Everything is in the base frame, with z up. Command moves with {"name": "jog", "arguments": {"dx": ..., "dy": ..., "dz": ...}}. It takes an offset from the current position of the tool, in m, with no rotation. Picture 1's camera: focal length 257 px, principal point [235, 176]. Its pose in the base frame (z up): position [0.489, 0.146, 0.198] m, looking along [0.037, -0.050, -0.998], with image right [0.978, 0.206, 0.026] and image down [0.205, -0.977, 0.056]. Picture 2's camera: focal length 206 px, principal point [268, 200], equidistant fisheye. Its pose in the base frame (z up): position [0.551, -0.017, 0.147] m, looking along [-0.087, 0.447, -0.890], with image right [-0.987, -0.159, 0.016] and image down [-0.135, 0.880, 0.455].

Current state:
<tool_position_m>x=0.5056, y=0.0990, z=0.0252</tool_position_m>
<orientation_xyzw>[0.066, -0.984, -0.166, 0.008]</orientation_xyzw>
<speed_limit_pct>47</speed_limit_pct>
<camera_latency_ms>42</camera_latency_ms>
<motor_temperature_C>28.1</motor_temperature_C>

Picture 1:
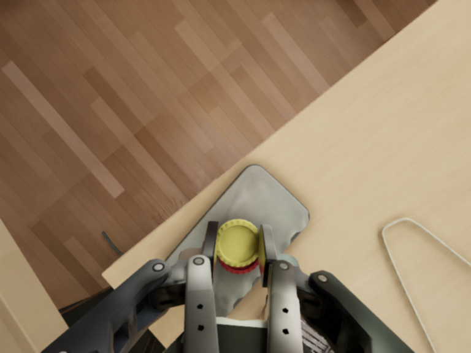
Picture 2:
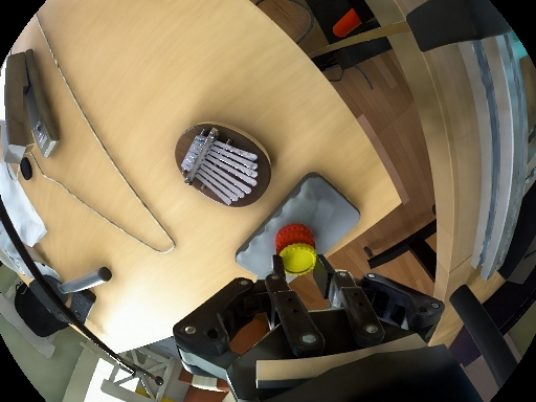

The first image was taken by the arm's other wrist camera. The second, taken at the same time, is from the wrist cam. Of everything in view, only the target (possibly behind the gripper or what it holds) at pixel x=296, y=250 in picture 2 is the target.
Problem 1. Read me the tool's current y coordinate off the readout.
0.0990 m

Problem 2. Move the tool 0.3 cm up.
{"name": "jog", "arguments": {"dx": 0.0000, "dy": 0.0000, "dz": 0.0030}}

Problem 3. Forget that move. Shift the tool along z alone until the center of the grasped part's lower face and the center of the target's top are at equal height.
{"name": "jog", "arguments": {"dx": 0.0000, "dy": 0.0000, "dz": -0.0003}}
